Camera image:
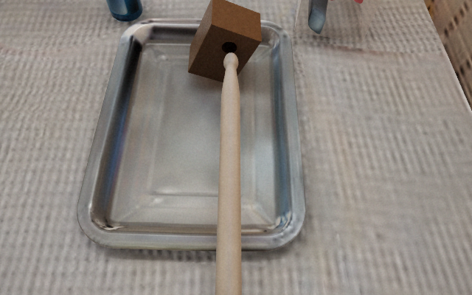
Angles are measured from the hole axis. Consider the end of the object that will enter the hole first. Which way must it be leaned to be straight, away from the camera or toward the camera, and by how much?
Toward the camera, 6°
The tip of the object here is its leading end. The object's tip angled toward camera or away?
away
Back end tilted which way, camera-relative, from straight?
Toward the camera.
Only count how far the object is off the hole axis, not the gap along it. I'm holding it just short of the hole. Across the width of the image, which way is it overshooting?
To the right.
